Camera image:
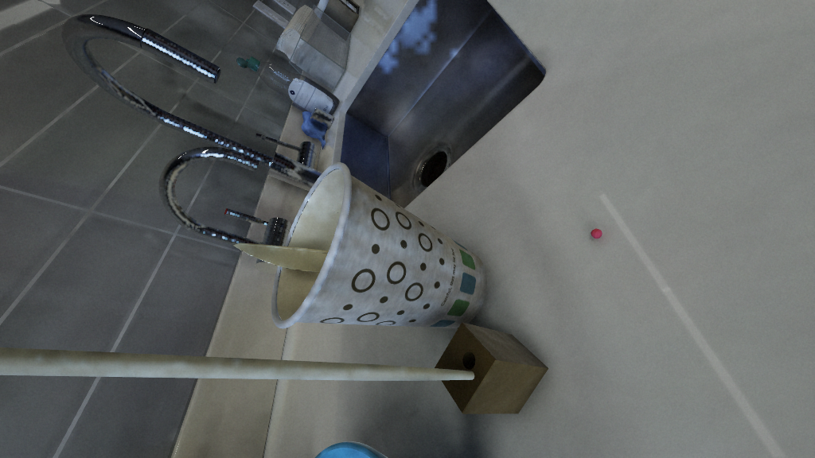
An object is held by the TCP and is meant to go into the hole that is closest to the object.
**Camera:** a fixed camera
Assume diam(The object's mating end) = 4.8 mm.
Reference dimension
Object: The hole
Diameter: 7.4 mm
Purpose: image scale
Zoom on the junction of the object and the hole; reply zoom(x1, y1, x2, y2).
zoom(410, 320, 510, 420)
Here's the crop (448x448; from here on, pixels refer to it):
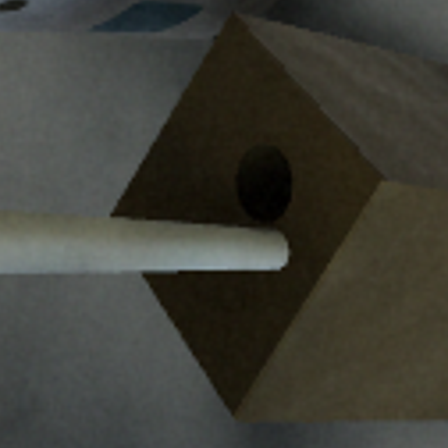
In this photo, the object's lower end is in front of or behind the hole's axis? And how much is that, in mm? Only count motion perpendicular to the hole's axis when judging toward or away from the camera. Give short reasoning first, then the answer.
Leading end at (279, 249), hole at (263, 182)
Gap along the axis ≈ 3.3 mm
Pushed straight in, it lands at (301, 251)
Its miss has a component of 39.2 px toward the viewer
Scale that way ≈ 7.97 px/mm
Offset = 39.2 / 7.97 = 4.9 mm
=> in front, 4.9 mm
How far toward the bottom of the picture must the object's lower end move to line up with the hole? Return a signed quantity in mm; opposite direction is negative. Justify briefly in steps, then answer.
Leading end at (279, 249), hole at (263, 182)
Gap along the axis ≈ 3.3 mm
Pushed straight in, it lands at (301, 251)
Its miss has a component of 64.1 px toward the bottom of the picture
Scale that way ≈ 11.12 px/mm
Offset = 64.1 / 11.12 = 5.8 mm
=> -5.8
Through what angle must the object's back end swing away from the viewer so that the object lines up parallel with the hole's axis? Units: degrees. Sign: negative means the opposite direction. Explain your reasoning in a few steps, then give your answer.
Leading end at (279, 249)
20 mm back along its center line: (113, 244)
If it were straight, that would be at (127, 233)
The difference has a component of 15.0 px away from the viewer
At about 7.97 px/mm, that's 15.0 / 7.97 = 1.9 mm
Its back end leans asin(1.9 / 20) = 5° that way, so its leading end points toward the viewer
=> -5
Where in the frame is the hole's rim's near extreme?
(292, 185)
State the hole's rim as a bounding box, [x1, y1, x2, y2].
[235, 143, 292, 223]
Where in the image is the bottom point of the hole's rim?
(262, 223)
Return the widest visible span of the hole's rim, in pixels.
80 px
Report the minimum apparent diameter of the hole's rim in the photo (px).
57 px
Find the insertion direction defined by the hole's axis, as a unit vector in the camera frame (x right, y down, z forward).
[0.78, 0.34, 0.53]
